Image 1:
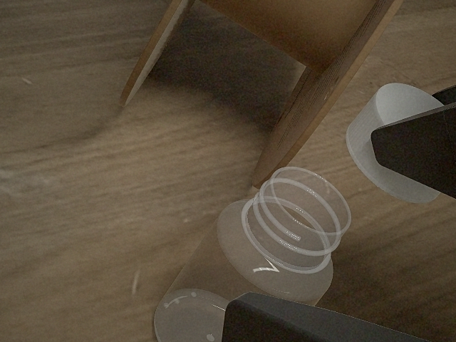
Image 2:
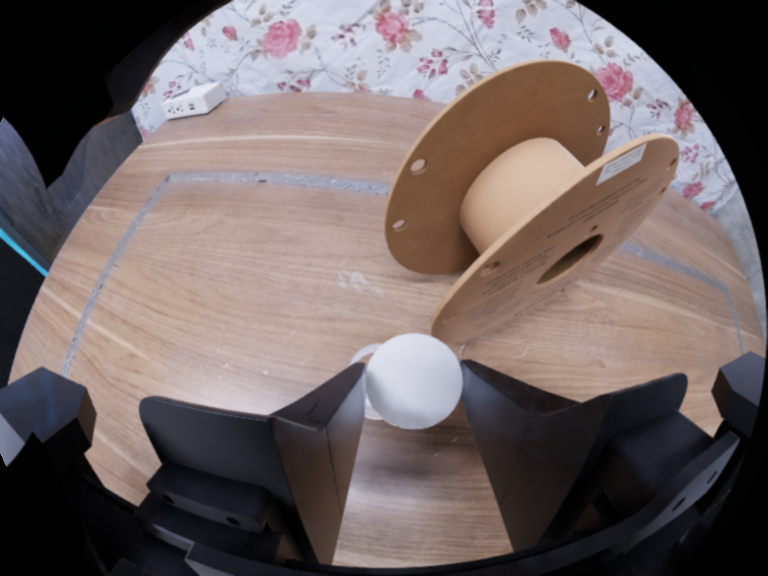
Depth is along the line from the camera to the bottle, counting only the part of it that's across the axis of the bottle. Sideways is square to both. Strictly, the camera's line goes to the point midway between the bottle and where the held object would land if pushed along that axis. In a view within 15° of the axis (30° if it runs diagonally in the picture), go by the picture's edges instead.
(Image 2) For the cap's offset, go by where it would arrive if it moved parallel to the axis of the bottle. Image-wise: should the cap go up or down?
Up

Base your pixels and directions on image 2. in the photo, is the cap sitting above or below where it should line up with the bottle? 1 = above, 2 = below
2

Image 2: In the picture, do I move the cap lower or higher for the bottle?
Move it higher in the picture.

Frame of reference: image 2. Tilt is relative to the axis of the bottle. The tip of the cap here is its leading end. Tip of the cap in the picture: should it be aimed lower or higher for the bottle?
lower

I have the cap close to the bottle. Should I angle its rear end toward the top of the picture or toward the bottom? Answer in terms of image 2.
Top

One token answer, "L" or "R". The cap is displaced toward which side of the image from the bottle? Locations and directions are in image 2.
R
